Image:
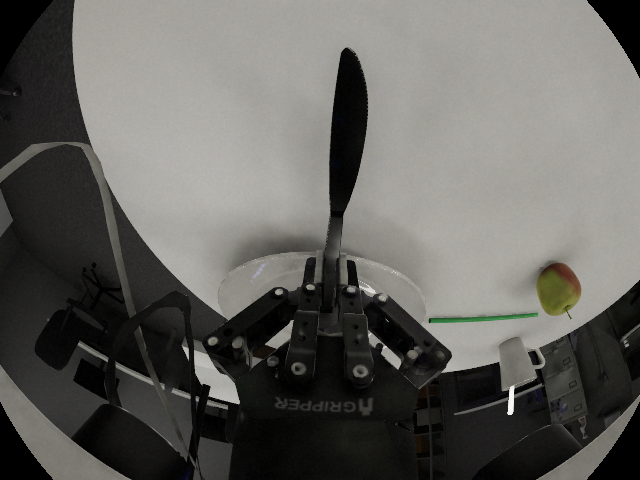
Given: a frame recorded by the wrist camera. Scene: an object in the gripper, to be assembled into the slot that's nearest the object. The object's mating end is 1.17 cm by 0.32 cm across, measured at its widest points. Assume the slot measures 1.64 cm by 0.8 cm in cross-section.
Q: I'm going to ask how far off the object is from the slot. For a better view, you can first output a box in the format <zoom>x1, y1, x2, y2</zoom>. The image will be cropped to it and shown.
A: <zoom>280, 250, 380, 350</zoom>
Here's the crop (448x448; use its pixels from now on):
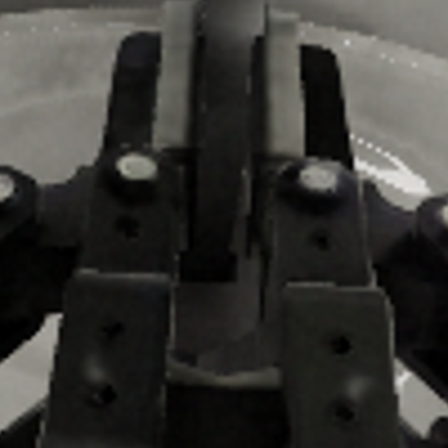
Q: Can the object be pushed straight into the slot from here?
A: Yes. It's lined up and straight, so slide it straight in.
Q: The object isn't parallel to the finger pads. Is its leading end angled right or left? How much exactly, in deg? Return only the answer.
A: 1 deg left
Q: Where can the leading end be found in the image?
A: [199, 263]
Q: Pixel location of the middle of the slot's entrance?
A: [198, 265]
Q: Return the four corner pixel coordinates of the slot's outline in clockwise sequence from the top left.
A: [160, 247], [237, 251], [237, 284], [159, 280]
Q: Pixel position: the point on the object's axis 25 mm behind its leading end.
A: [207, 199]
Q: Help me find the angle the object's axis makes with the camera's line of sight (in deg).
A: 30
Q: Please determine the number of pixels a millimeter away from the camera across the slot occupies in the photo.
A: 4.1
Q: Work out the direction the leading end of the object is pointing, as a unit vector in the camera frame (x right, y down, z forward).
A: [-0.05, 0.71, 0.70]
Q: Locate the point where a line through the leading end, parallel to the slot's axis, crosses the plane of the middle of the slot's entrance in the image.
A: [198, 268]
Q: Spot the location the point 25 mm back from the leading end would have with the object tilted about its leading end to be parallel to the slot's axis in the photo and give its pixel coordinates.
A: [209, 200]
